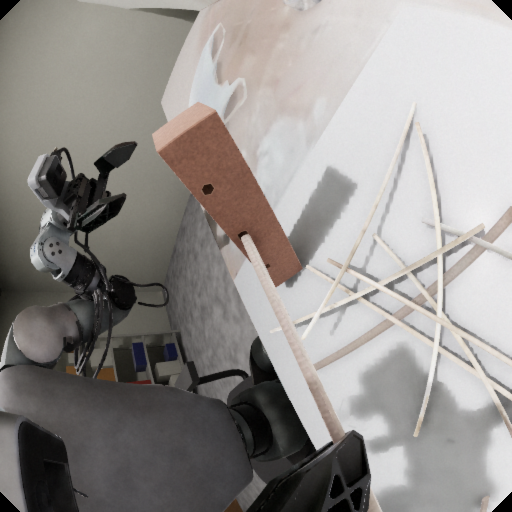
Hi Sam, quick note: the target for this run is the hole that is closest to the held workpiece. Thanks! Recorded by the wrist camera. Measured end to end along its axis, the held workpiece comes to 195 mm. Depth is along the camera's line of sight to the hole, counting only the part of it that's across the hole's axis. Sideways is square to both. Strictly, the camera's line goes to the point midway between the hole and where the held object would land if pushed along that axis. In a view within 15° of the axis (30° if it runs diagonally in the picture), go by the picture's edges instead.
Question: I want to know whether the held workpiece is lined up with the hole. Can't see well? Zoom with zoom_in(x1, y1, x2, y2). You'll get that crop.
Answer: zoom_in(210, 180, 310, 280)
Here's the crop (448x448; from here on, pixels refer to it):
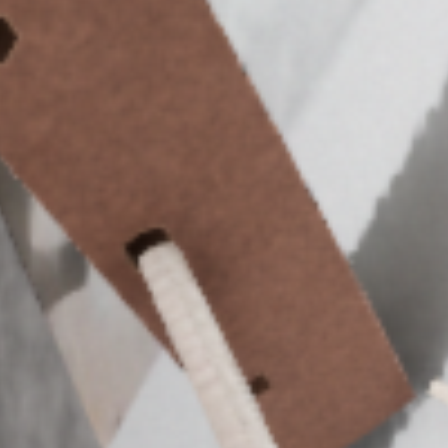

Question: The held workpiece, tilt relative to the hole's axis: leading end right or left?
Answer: Right

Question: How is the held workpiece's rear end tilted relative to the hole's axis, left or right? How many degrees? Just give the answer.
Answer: Left, 6 degrees

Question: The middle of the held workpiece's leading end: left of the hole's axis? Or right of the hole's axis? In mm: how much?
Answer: Right, 0.5 mm

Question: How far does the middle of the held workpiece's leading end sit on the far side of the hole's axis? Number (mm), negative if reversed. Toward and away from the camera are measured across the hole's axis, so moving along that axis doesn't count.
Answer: -0.1

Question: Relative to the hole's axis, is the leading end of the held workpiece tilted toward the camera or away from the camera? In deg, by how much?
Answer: Away, 6 degrees
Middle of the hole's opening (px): (149, 248)
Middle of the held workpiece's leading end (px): (161, 262)
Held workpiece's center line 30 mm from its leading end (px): (226, 402)
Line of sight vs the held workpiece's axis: 41 degrees
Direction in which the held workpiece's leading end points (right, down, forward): [-0.30, -0.65, 0.70]
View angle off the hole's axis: 45 degrees
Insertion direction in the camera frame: [-0.43, -0.65, 0.63]
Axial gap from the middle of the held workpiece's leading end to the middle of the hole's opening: 3.9 mm
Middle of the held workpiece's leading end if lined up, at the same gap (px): (159, 264)
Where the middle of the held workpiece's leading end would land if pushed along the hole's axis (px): (151, 246)
